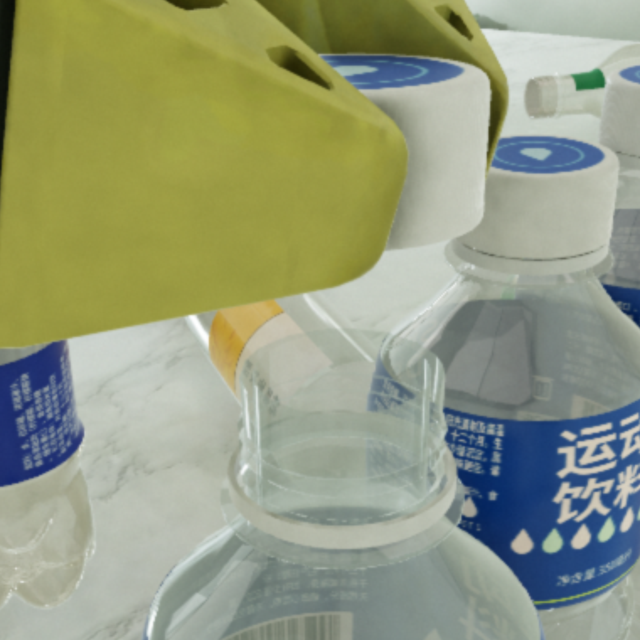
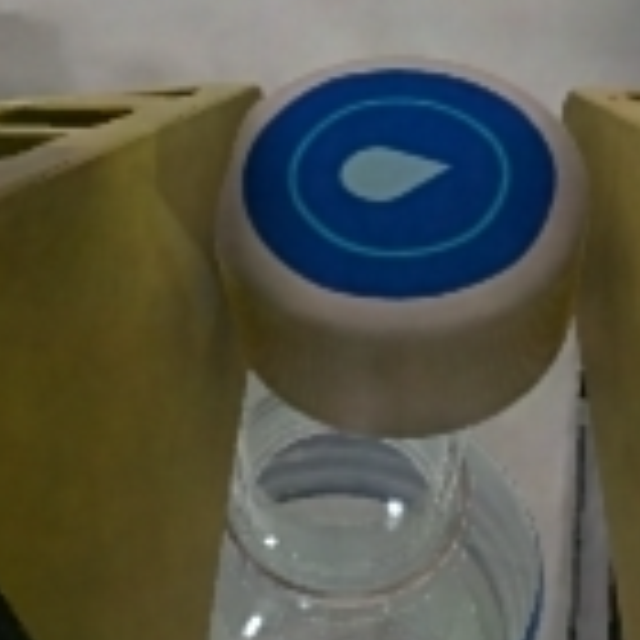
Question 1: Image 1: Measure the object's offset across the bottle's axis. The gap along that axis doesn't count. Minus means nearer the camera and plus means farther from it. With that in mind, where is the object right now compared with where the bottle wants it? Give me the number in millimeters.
-5.1 mm
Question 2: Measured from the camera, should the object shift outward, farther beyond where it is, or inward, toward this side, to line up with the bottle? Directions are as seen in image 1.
Outward
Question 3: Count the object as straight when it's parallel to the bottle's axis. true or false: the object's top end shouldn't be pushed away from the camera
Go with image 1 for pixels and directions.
true
